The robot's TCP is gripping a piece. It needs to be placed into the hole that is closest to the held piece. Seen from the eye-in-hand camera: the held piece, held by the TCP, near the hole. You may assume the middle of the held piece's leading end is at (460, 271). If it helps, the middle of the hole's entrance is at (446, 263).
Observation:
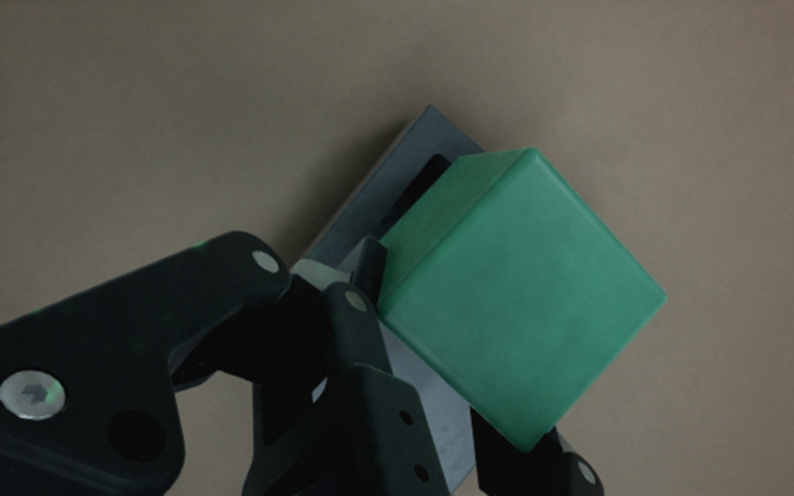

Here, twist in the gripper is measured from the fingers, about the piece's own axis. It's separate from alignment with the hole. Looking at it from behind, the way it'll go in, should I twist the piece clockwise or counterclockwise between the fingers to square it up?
counterclockwise

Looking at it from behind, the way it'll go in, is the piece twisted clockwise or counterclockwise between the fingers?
clockwise

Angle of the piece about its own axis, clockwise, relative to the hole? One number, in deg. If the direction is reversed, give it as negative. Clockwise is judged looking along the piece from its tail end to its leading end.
5

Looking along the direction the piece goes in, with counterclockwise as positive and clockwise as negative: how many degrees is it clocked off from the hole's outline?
-5°

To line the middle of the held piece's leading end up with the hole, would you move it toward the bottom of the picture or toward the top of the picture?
Up

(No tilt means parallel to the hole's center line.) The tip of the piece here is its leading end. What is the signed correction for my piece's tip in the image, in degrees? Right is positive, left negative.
5°

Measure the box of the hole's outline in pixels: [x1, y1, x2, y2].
[335, 150, 554, 370]

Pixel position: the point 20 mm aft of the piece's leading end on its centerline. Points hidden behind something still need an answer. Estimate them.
(483, 282)

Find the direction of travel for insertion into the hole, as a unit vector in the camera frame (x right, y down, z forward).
[-0.12, -0.12, 0.99]

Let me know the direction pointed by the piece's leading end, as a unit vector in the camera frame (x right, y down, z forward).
[-0.21, -0.11, 0.97]

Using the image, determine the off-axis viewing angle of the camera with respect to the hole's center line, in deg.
14

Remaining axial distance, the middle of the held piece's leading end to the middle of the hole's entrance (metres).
Unclear from nearly end-on: about 0.0000 to 0.0160 m. A side view would help.

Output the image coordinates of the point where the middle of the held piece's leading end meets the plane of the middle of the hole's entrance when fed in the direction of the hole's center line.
(452, 266)
